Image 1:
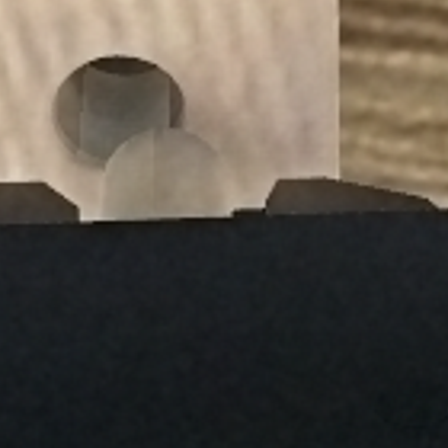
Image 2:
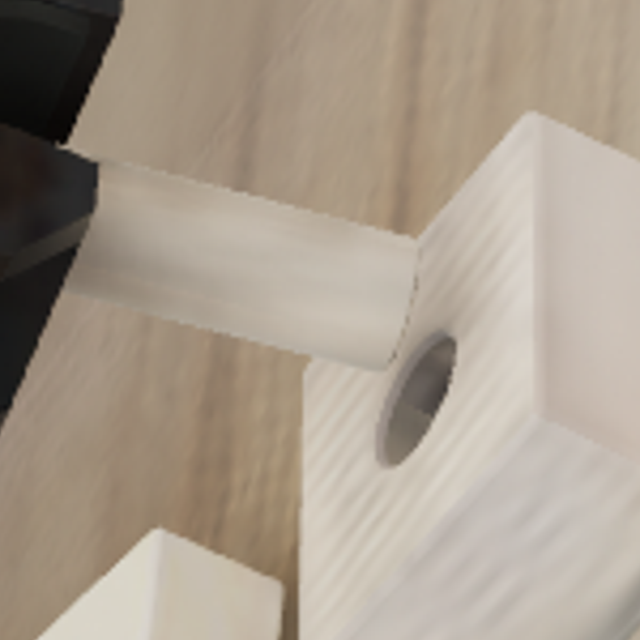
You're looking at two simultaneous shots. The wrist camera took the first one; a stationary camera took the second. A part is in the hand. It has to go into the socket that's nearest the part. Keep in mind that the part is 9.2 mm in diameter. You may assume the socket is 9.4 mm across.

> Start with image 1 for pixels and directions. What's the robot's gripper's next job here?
Swing the part's rear end 14.7° farther from the camera, pivoting on its leading end. Move the part 0.4 cm left and 0.4 cm closer to the camera. Then slide it straight in.
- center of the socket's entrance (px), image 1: (119, 115)
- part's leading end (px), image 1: (165, 185)
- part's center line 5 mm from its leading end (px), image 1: (165, 210)
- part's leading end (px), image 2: (400, 306)
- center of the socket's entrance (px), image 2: (412, 397)
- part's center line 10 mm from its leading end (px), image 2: (255, 269)
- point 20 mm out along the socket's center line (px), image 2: (153, 276)
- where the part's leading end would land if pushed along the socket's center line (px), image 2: (444, 327)
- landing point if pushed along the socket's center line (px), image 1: (166, 158)
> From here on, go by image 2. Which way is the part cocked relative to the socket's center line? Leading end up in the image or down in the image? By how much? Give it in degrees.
10.4° up
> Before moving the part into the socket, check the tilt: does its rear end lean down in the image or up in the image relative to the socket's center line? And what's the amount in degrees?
10.4° down
